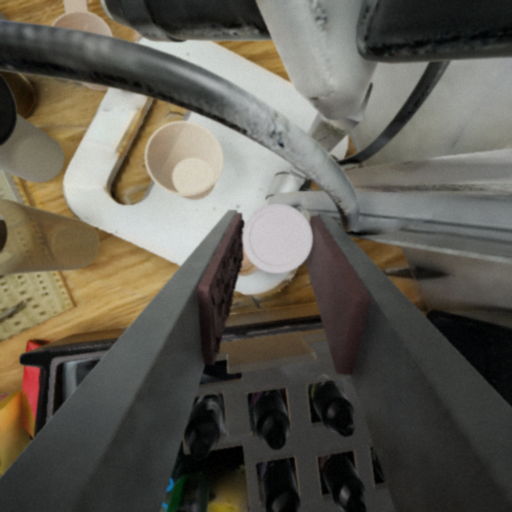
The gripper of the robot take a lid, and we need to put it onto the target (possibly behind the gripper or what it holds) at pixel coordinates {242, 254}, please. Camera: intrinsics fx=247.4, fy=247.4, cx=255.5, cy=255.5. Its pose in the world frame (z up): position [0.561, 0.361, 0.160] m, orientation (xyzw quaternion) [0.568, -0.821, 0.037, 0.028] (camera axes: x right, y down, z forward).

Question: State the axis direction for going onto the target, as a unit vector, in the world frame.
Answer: [0.00, 0.00, -1.00]

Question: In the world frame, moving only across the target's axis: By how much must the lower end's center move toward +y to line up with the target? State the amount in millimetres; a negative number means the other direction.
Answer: 12

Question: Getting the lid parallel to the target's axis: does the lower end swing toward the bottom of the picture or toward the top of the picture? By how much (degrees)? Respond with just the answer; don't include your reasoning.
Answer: 3.7° up

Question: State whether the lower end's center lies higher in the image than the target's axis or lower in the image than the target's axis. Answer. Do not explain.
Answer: Higher

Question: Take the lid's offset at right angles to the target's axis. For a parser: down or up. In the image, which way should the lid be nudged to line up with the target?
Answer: down

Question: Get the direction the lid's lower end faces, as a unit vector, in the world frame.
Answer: [-0.10, -0.09, -0.99]

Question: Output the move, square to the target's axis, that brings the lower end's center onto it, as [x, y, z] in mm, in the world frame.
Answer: [0.4, 11.6, 0.0]
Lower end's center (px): (276, 240)
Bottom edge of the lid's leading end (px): (276, 273)
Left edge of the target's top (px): (219, 254)
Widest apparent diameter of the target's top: 45 px
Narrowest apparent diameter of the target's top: 44 px
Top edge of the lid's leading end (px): (276, 207)
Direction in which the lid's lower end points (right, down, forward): [0.03, 0.09, 1.00]
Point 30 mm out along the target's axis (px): (245, 251)

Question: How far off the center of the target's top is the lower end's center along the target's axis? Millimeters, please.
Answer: Unclear when looking along the axis: probably 25 to 38 mm. A look from the side would help.
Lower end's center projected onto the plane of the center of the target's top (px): (264, 246)
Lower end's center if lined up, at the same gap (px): (245, 250)
